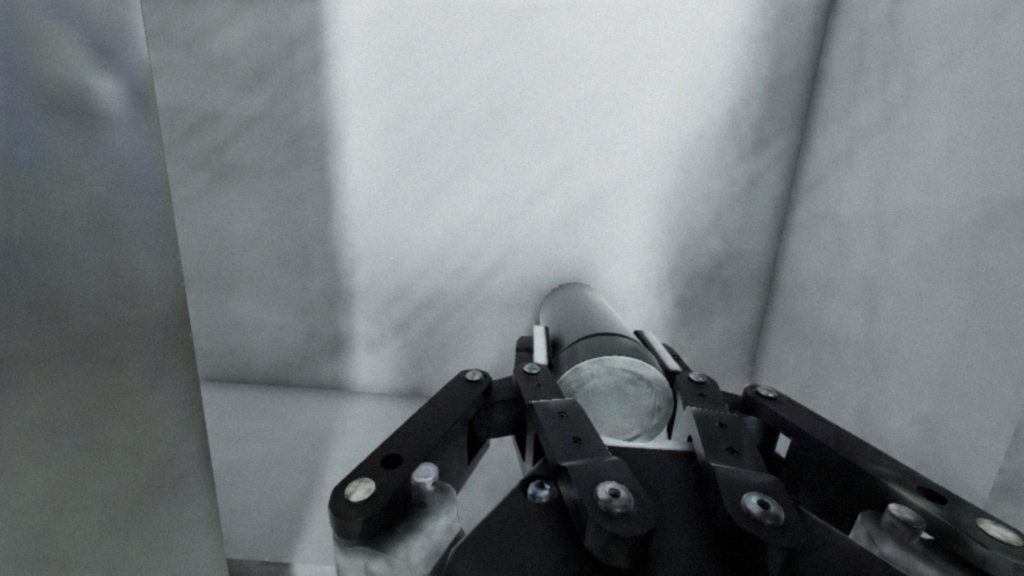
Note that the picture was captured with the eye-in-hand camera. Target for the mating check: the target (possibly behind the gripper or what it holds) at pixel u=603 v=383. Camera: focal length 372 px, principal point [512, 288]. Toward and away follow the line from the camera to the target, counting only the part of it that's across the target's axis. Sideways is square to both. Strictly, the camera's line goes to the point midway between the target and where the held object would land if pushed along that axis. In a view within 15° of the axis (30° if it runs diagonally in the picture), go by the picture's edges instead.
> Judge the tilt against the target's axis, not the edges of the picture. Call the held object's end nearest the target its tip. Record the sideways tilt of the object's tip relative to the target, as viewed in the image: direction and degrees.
Right, 6°
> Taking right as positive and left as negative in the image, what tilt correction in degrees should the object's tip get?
-6°
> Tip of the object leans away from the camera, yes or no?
No
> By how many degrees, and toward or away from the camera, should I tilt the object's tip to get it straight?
9 degrees, away from the camera.
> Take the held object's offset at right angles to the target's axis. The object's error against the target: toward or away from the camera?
Toward
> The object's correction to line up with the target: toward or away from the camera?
Away
